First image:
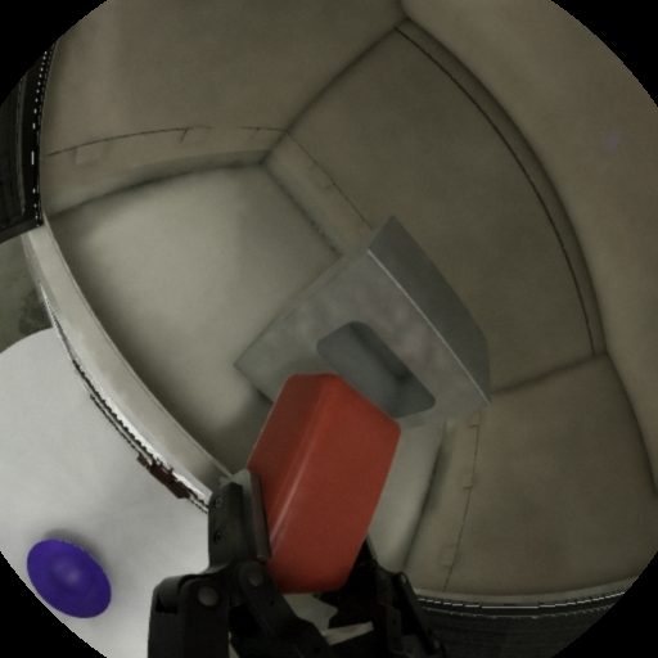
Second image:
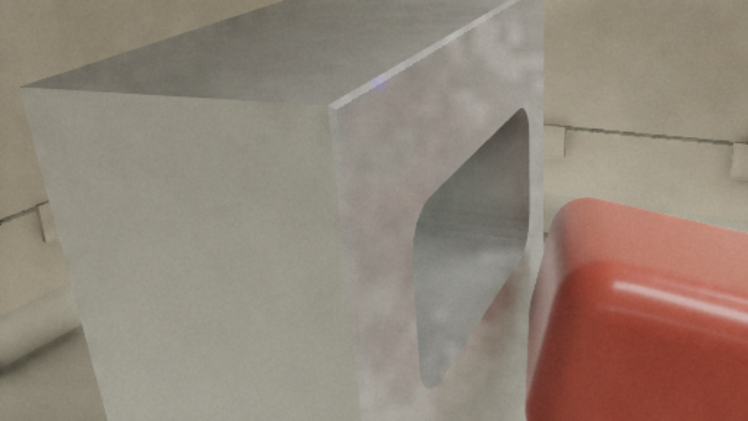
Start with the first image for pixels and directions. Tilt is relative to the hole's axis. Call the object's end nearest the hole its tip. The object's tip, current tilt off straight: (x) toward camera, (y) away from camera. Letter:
x
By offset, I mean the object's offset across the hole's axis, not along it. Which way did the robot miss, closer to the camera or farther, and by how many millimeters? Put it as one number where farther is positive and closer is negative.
+8.5 mm
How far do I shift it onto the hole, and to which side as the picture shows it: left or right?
8.2 mm to the right
